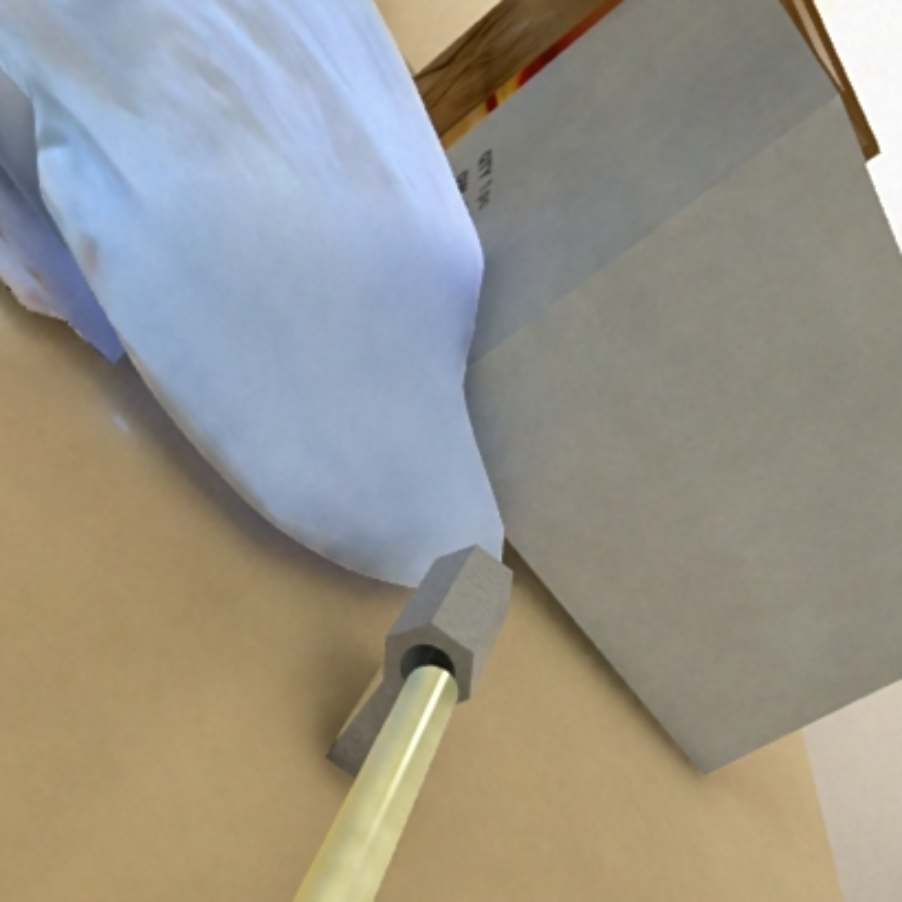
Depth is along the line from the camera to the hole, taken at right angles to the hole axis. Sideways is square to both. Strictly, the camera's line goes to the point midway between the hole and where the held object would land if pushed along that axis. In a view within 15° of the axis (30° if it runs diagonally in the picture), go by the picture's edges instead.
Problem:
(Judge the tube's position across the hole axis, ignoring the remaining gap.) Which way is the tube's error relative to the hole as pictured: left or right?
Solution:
Right

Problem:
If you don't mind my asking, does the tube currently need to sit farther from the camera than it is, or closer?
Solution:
farther
